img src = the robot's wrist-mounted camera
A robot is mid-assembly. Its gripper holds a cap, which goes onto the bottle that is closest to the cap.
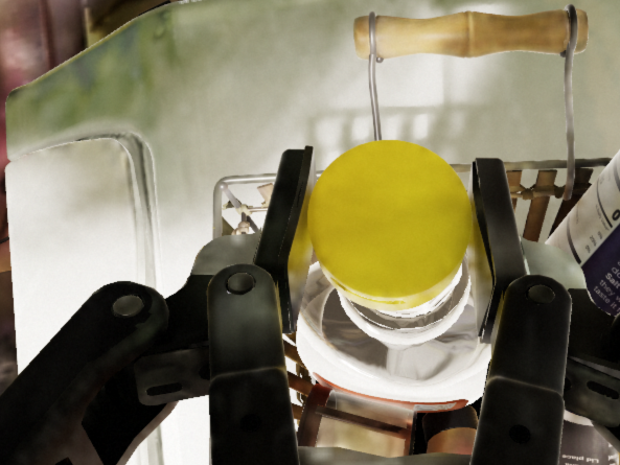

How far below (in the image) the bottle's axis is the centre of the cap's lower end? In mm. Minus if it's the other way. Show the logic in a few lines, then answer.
Leading end at (389, 236), bottle at (405, 249)
Gap along the axis ≈ 11.5 mm
Pushed straight on, it lands at (389, 248)
Its miss has a component of 0.6 px toward the top of the picture
Scale that way ≈ 4.01 px/mm
Offset = 0.6 / 4.01 = 0.1 mm
Answer: -0.1
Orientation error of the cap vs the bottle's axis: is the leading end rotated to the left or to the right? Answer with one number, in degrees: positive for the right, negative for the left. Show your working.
Leading end at (389, 236)
10 mm back along its center line: (389, 223)
If it were straight, that would be at (390, 223)
The difference has a component of 0.4 px to the left
At about 4.7 px/mm, that's 0.4 / 4.7 = 0.1 mm
Its top leans asin(0.1 / 10) = 1° that way, so its leading end points to the right
Answer: 1
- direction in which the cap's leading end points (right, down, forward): [0.02, 0.28, 0.96]
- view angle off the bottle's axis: 14°
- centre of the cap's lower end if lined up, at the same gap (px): (407, 236)
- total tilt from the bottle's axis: 1°
